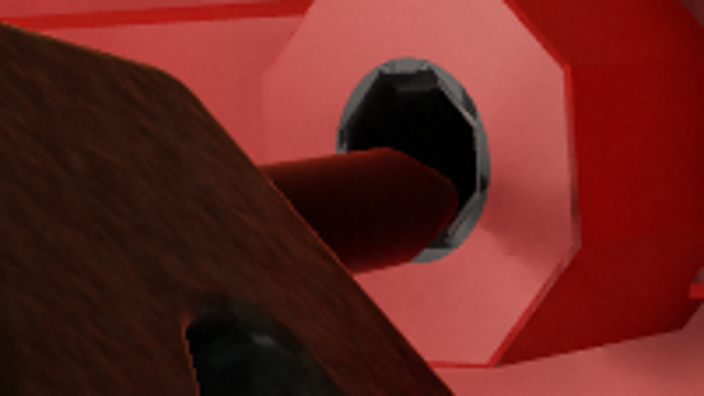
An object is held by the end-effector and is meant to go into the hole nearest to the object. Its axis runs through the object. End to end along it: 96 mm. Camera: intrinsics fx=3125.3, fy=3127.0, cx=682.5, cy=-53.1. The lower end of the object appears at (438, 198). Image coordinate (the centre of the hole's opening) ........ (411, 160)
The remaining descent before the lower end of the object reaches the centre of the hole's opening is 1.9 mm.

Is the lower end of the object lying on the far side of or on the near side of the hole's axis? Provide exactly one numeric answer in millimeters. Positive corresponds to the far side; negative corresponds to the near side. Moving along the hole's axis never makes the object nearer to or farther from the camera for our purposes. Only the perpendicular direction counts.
-3.3
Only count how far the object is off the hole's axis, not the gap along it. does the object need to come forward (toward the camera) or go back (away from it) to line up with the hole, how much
back, 3.3 mm
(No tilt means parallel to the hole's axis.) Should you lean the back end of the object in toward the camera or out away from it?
away
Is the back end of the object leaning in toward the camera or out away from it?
toward
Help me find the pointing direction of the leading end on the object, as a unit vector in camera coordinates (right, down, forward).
[0.38, 0.00, 0.92]
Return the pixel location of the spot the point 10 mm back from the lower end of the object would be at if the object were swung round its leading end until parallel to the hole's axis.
(305, 216)
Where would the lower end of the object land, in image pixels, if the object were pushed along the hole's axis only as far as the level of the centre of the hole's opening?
(462, 195)
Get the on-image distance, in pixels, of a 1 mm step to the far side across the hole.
14.1
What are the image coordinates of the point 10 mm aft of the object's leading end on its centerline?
(346, 214)
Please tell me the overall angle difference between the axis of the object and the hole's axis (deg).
14 degrees
